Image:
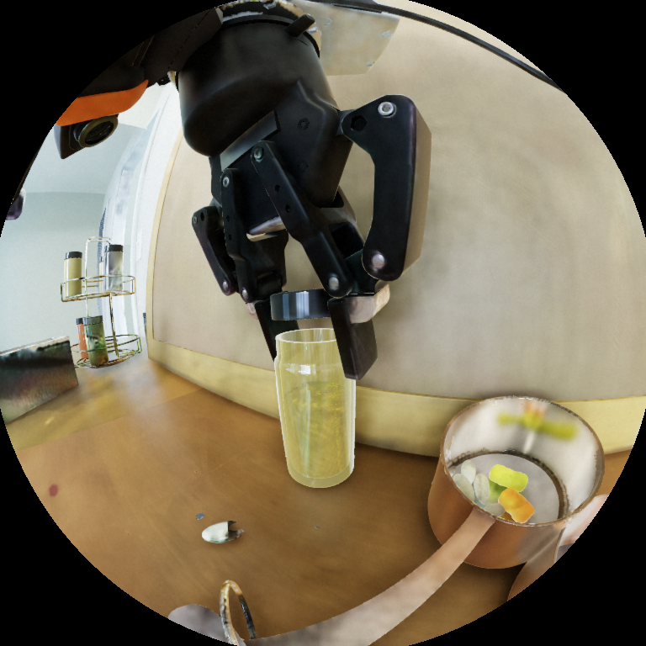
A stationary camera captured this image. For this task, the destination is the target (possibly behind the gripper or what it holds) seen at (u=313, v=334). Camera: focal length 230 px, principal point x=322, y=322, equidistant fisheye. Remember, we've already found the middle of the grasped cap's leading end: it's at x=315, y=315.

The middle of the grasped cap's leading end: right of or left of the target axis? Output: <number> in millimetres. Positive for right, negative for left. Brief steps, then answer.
Bottom at x=315, y=315, target at x=313, y=334
Gap along the axis ≈ 9.2 mm
Pushed straight on, it lands at x=316, y=333
Its miss has a component of 2.5 px right
Scale that way ≈ 1.98 px/mm
Offset = 2.5 / 1.98 = 1.3 mm
Answer: 1.3
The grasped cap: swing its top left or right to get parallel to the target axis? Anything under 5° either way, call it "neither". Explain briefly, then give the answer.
Bottom at x=315, y=315
10 mm back along its center line: x=314, y=296
If it were straight, that would be at x=314, y=296
The difference has a component of 0.7 px left
At about 1.99 px/mm, that's 0.7 / 1.99 = 0.4 mm
Its top leans asin(0.4 / 10) = 2° that way, so its bottom points right
Answer: neither
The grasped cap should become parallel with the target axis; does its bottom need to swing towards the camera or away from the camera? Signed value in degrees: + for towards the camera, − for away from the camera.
-3
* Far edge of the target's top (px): x=313, y=328
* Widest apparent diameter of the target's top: 77 px
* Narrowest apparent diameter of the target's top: 14 px
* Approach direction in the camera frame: [0.04, 0.99, 0.14]
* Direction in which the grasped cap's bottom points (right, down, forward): [0.07, 0.99, 0.08]
